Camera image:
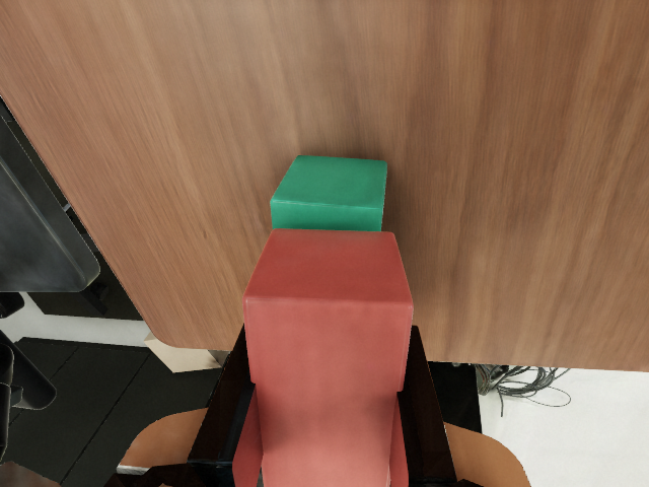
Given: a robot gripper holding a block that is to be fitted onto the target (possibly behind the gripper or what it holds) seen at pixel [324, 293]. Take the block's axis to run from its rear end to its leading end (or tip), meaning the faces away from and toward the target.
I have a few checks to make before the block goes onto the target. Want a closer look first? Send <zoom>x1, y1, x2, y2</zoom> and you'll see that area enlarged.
<zoom>140, 117, 510, 487</zoom>
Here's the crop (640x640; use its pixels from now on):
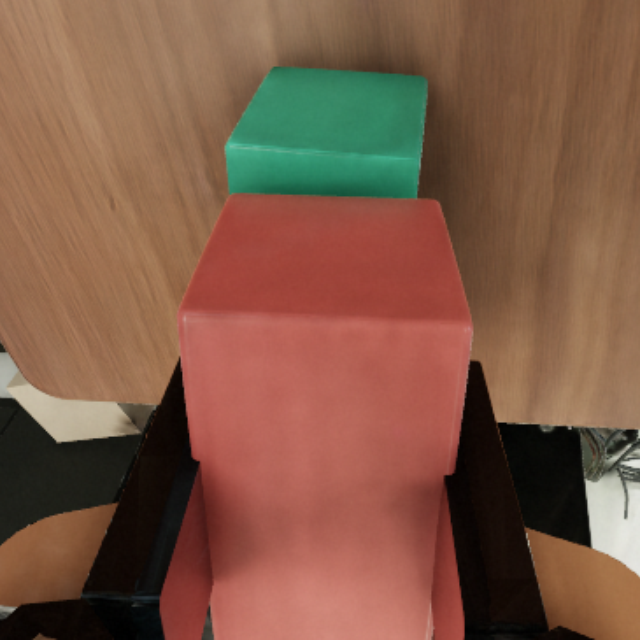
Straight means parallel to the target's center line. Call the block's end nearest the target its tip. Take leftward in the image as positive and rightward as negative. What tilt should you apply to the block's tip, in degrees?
-5°
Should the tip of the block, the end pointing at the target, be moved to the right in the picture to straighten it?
Yes
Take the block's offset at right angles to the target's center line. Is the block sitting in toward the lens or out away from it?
out
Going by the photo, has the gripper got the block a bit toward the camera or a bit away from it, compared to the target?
A bit away from the camera, 3 mm.
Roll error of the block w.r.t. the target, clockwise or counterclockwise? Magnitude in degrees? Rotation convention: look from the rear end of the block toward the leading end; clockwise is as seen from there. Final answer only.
counterclockwise, 1°
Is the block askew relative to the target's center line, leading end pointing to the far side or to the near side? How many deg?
far side, 11°
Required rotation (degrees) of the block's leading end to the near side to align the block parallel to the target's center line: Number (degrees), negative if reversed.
11
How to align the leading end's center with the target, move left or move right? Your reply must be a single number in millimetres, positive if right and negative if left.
-4
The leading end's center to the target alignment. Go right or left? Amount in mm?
left, 4 mm
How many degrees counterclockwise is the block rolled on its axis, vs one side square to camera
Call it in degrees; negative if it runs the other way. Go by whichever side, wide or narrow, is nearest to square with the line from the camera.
3
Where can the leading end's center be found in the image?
(330, 366)
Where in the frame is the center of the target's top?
(319, 305)
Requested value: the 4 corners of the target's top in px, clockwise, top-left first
(219, 141), (423, 160), (394, 426), (249, 403)
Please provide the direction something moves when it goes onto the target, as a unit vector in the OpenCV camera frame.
[0.19, -0.58, 0.79]
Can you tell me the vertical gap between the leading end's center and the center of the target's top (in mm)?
10 mm
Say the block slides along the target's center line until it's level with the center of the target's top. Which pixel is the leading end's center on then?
(340, 322)
